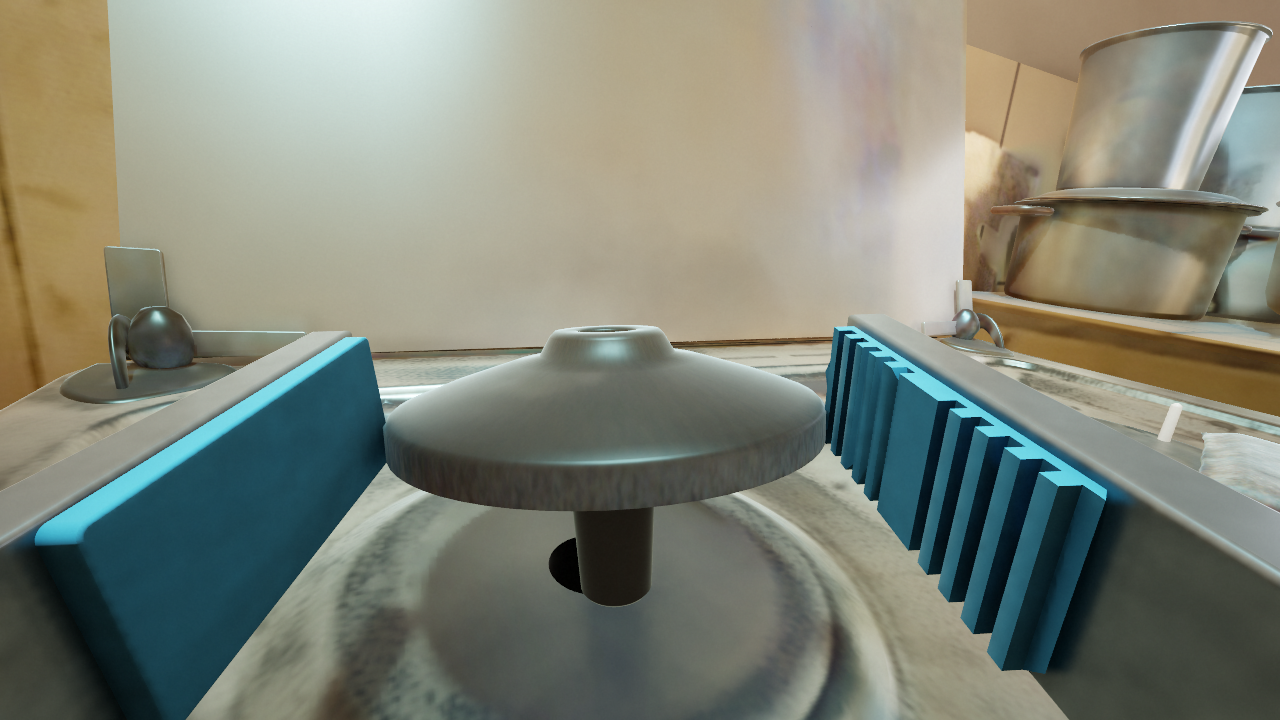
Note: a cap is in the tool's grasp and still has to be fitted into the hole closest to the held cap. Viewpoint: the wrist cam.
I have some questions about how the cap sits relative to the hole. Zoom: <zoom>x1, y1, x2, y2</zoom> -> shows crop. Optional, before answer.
<zoom>330, 230, 820, 720</zoom>
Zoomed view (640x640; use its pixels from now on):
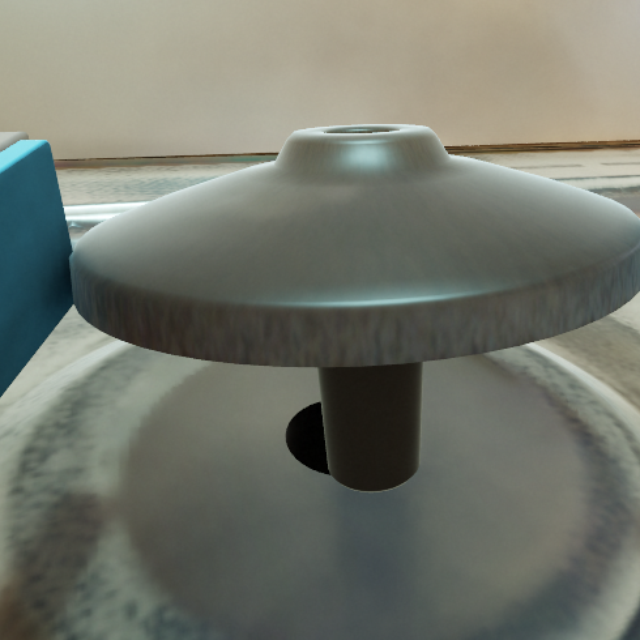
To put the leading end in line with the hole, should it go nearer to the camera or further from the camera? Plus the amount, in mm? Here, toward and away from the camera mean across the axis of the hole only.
further, 11.6 mm
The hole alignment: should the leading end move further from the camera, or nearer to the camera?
further
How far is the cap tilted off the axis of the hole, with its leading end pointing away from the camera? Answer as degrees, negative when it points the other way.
-7
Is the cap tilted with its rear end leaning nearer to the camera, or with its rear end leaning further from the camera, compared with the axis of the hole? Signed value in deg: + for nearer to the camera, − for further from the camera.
-7
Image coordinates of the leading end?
[374, 467]
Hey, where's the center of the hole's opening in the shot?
[346, 434]
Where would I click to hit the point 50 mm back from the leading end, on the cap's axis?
[362, 154]
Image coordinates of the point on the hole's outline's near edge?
[341, 477]
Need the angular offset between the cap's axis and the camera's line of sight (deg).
58°
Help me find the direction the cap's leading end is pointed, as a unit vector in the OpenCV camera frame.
[0.03, 0.99, 0.15]
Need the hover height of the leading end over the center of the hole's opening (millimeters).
3.1 mm
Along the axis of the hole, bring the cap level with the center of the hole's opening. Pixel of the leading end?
[373, 483]
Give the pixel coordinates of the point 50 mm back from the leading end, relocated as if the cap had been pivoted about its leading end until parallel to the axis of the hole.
[401, 164]
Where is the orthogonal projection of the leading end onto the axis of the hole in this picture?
[347, 419]
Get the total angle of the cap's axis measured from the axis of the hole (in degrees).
10°
